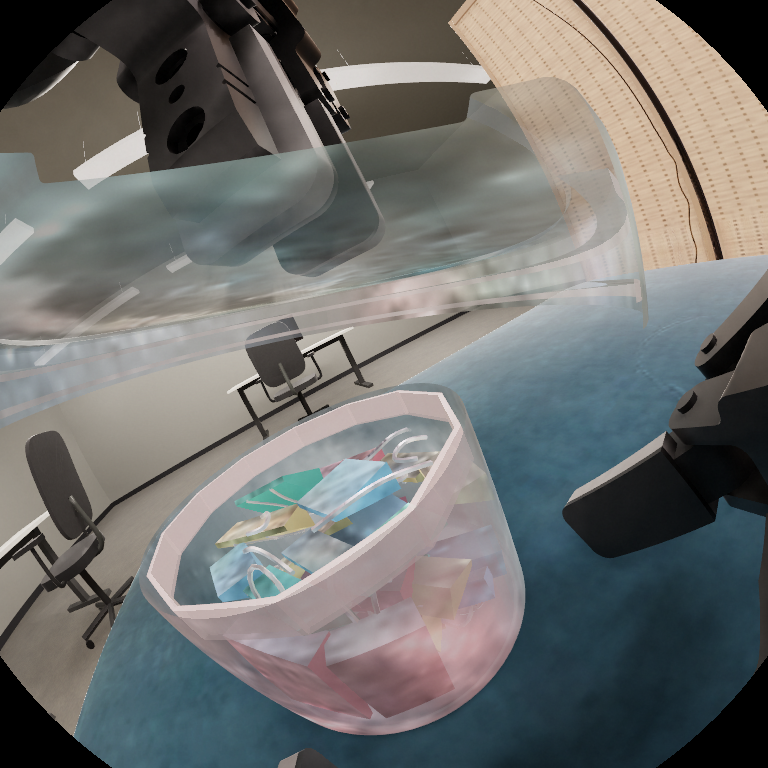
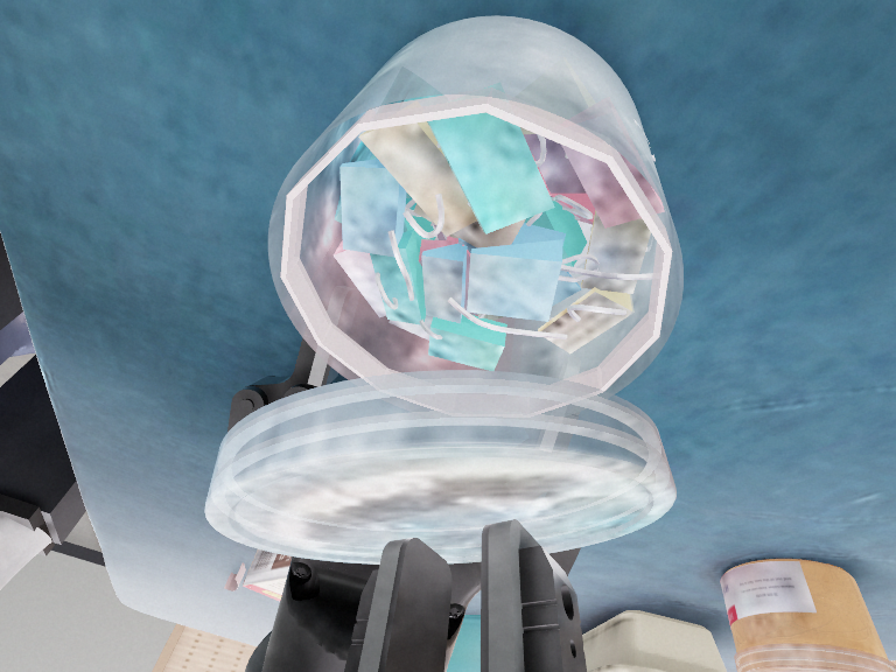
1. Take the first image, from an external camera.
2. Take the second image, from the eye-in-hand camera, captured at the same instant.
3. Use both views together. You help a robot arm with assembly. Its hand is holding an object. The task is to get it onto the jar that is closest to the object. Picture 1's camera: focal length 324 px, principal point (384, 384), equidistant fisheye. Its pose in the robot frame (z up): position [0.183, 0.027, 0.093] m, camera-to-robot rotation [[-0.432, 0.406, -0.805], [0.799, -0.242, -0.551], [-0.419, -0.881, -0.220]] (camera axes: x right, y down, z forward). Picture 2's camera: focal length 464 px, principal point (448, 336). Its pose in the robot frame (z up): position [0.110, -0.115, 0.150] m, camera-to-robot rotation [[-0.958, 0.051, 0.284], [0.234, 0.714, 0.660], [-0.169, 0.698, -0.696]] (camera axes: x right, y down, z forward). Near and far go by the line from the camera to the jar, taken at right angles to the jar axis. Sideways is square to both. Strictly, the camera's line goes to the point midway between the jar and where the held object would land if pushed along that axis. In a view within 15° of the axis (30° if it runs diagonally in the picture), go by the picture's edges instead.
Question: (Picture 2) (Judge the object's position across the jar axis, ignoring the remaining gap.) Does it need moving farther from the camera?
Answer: No.
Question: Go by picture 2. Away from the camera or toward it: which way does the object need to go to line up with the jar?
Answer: toward
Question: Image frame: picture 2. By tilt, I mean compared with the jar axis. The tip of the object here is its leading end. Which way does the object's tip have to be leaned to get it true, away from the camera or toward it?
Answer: Away
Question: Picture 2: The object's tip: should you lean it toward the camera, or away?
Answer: away
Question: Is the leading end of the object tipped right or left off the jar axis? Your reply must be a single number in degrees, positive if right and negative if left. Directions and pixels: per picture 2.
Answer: -13
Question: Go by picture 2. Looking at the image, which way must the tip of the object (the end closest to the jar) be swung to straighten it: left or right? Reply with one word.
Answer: right
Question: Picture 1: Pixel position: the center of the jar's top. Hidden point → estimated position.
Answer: (287, 473)
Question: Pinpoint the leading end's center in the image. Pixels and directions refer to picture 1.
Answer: (278, 347)
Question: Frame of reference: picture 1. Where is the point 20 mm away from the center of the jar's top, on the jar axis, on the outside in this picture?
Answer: (249, 408)
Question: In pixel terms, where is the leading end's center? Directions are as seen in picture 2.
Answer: (442, 474)
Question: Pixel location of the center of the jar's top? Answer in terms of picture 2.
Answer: (464, 305)
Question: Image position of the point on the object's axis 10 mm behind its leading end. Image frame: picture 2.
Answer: (443, 517)
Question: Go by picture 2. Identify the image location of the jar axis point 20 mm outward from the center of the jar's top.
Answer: (450, 366)
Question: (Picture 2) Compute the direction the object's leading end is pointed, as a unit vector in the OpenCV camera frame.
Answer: [-0.04, -0.82, 0.57]
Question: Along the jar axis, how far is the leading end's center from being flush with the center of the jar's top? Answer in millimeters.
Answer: 29 mm
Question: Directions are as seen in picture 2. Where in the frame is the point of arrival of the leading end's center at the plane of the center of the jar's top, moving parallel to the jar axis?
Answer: (460, 383)
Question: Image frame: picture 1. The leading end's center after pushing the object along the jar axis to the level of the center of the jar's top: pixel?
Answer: (354, 488)
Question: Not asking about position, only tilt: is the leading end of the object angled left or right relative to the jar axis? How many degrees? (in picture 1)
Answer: Left, 15°
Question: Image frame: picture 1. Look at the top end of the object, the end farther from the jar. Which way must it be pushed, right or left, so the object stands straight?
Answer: Left
